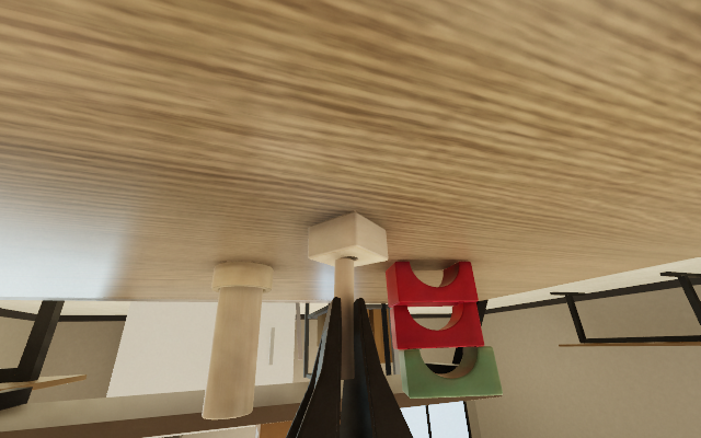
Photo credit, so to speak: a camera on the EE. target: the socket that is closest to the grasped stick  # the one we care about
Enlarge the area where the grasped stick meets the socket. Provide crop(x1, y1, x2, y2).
crop(310, 220, 430, 340)
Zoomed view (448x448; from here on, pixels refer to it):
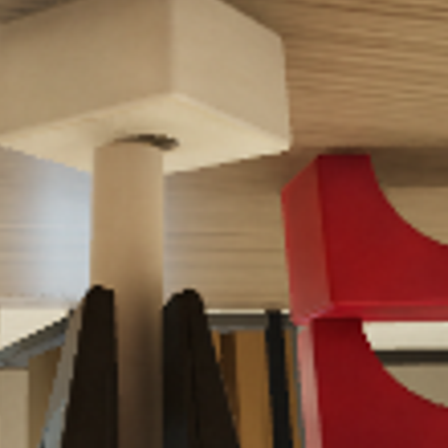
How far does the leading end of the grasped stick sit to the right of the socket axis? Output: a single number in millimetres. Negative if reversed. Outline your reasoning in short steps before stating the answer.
Leading end at (127, 150), socket at (142, 146)
Gap along the axis ≈ 2.1 mm
Pushed straight in, it lands at (127, 134)
Its miss has a component of 14.9 px to the left
Scale that way ≈ 7.73 px/mm
Offset = 14.9 / 7.73 = 1.9 mm
Answer: -1.9
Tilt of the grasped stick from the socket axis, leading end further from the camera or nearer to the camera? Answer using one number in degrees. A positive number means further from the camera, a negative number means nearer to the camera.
0
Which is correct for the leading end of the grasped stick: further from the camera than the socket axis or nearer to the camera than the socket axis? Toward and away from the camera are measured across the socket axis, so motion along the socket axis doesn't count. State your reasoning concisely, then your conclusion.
Leading end at (127, 150), socket at (142, 146)
Gap along the axis ≈ 2.1 mm
Pushed straight in, it lands at (127, 134)
Its miss has a component of 12.4 px nearer to the camera
Scale that way ≈ 2.11 px/mm
Offset = 12.4 / 2.11 = 5.9 mm
Answer: Nearer
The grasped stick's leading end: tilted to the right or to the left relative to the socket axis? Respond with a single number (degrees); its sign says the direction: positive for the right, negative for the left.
2
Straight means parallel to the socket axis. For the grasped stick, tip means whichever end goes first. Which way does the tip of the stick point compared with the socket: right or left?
Right
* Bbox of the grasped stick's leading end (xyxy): [92, 141, 163, 160]
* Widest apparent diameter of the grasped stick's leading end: 71 px
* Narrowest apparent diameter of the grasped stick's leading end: 19 px
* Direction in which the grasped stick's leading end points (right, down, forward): [0.00, -0.92, 0.39]
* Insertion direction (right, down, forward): [-0.04, -0.92, 0.39]
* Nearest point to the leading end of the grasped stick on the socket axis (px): (143, 162)
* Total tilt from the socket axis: 2 degrees
